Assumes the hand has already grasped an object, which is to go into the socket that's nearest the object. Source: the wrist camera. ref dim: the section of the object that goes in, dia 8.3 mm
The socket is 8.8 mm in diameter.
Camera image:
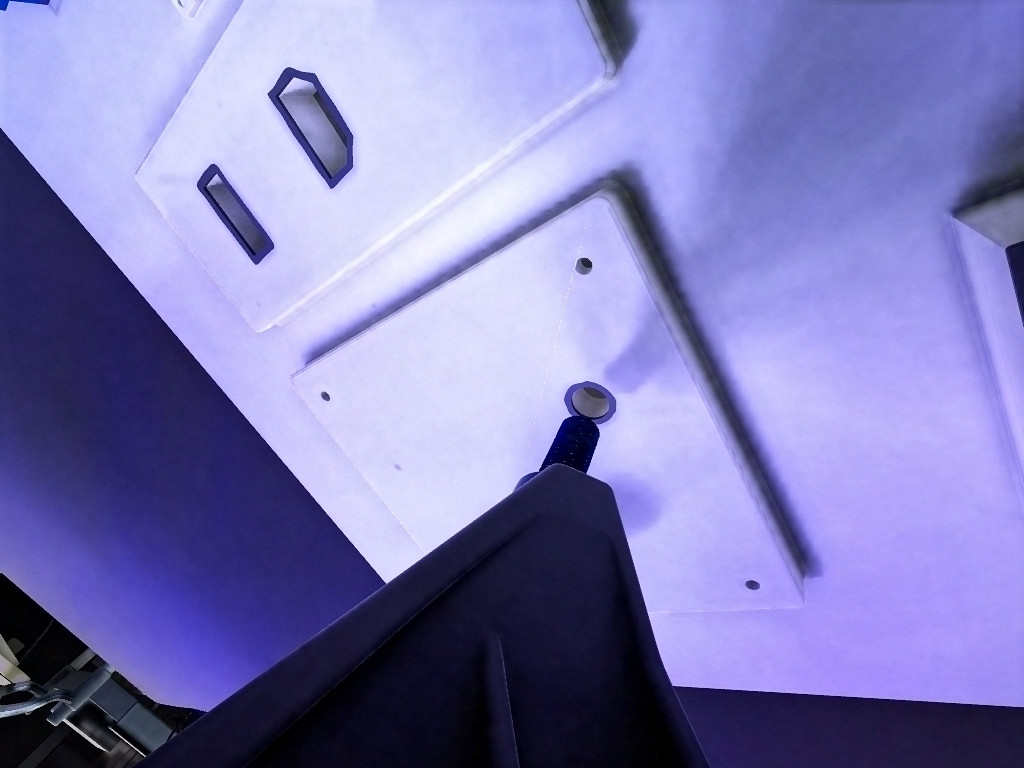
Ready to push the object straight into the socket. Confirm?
No. Shift the object 2 mm away from the camera. Then guide it straight in.
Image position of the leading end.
[580, 430]
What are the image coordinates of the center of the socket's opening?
[589, 403]
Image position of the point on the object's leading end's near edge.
[586, 416]
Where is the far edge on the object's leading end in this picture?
[574, 444]
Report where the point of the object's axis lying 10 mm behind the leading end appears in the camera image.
[566, 461]
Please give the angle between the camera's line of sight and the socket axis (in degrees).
36 degrees
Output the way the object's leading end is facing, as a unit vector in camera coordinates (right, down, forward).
[0.37, -0.52, 0.77]
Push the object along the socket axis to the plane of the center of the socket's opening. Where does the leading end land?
[594, 399]
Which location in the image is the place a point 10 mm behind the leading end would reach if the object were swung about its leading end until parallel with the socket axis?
[566, 461]
